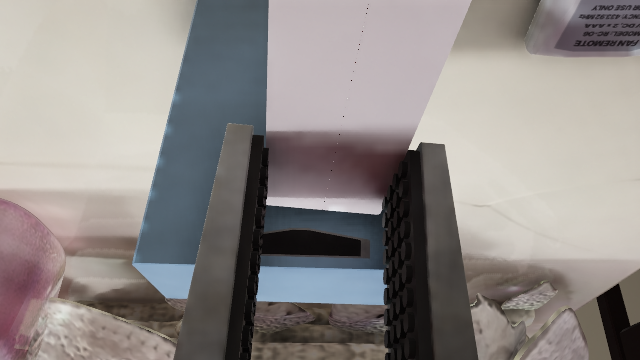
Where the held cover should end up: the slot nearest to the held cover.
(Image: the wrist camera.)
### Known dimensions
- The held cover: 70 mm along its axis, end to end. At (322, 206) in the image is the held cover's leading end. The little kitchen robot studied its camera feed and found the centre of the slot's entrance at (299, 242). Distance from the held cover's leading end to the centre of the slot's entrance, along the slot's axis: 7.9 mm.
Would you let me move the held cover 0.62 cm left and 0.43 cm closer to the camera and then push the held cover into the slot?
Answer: Not yet. Swing the held cover's rear end 9.0° left and 2.7° closer to the camera, pivoting on its leading end. Then make that move, and push it straight in.
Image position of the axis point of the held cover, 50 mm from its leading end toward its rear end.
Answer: (361, 19)
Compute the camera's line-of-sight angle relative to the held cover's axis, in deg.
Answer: 31.8°
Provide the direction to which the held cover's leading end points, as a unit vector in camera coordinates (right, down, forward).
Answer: [-0.10, 0.56, 0.82]
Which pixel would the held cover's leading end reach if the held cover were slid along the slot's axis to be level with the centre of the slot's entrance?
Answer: (323, 221)
